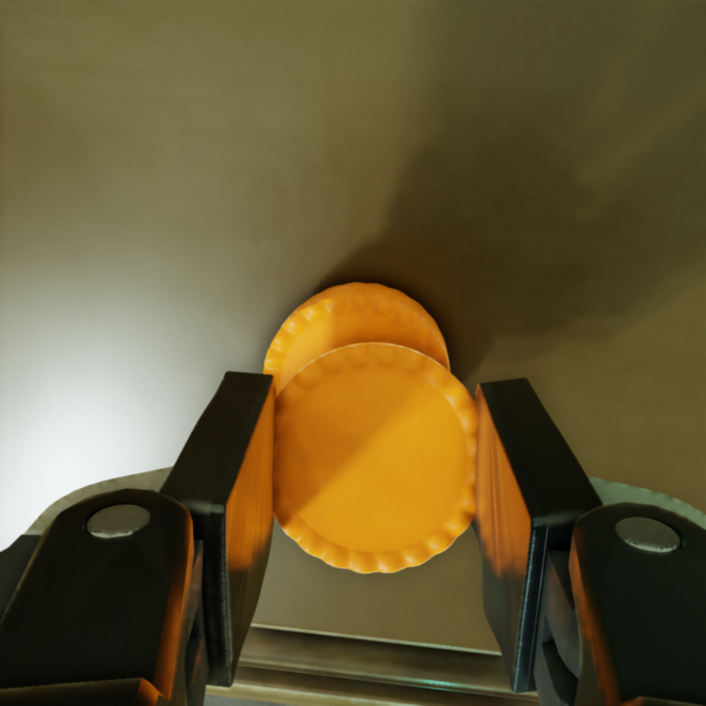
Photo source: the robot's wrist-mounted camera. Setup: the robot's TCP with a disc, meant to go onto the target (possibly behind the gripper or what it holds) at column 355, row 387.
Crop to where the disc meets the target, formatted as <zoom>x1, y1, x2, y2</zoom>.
<zoom>160, 220, 550, 610</zoom>
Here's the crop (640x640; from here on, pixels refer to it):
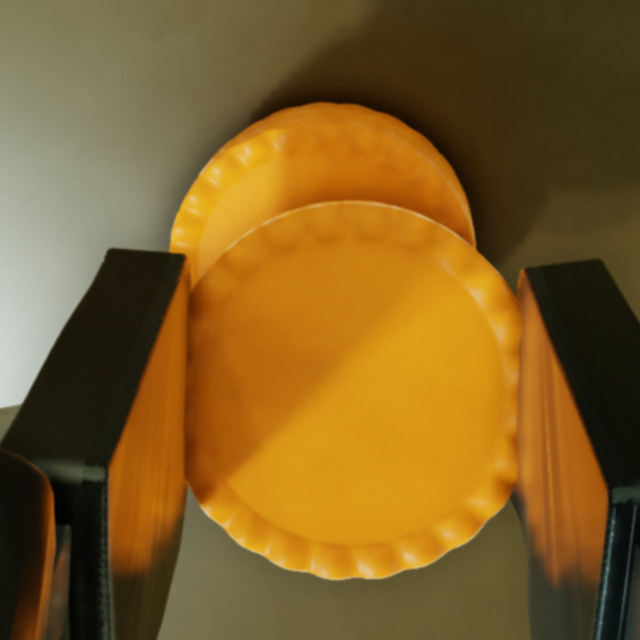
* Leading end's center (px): [350, 378]
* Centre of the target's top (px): [321, 274]
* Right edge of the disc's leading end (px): [526, 410]
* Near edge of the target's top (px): [347, 124]
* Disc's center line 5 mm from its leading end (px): [350, 390]
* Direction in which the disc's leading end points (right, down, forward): [0.02, -0.07, 1.00]
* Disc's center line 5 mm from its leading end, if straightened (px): [346, 404]
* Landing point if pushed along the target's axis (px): [360, 304]
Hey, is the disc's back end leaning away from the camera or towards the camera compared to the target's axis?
Towards
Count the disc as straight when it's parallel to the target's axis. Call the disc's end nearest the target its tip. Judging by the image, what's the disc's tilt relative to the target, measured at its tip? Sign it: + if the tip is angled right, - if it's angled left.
-2°
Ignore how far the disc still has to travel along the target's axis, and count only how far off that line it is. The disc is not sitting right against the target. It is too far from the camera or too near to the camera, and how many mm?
Too far from the camera, by 2.4 mm.
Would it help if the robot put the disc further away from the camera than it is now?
No
